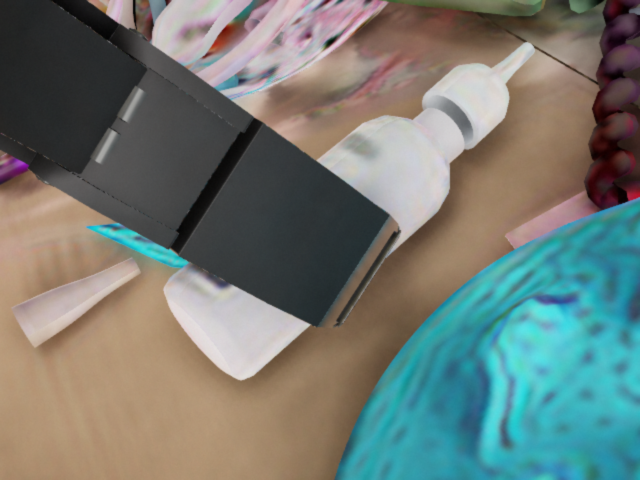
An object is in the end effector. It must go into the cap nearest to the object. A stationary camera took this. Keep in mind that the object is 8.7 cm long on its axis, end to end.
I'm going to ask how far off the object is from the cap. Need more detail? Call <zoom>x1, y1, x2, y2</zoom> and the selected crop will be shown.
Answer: <zoom>340, 90, 520, 270</zoom>
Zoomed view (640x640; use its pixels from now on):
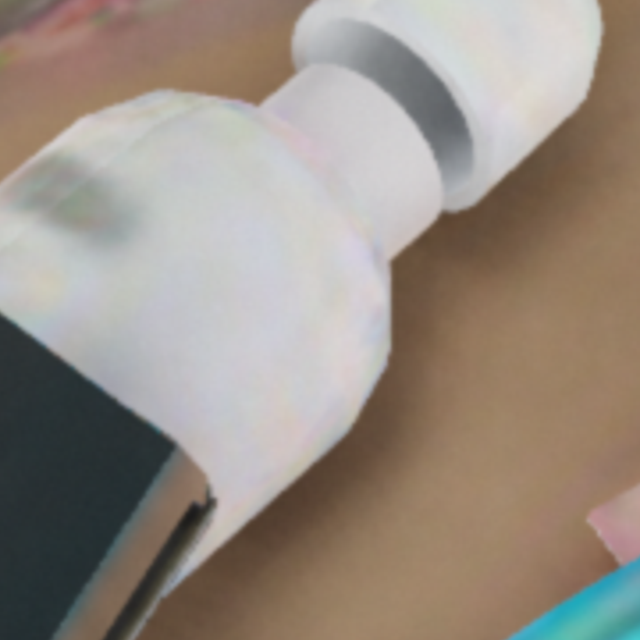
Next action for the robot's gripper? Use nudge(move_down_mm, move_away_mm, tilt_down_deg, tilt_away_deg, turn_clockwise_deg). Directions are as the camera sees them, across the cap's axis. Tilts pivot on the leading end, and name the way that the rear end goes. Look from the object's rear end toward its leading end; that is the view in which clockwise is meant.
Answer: nudge(-1.0, -1.3, 2, 1, 0)
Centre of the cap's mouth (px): [389, 108]
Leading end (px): [365, 148]
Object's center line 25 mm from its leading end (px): [139, 339]
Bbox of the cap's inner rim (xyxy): [306, 17, 474, 196]
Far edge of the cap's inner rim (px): [348, 145]
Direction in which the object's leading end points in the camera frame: [0.72, -0.61, 0.33]
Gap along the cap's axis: 3.1 mm
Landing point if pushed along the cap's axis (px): [392, 124]
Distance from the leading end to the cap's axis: 1.6 mm
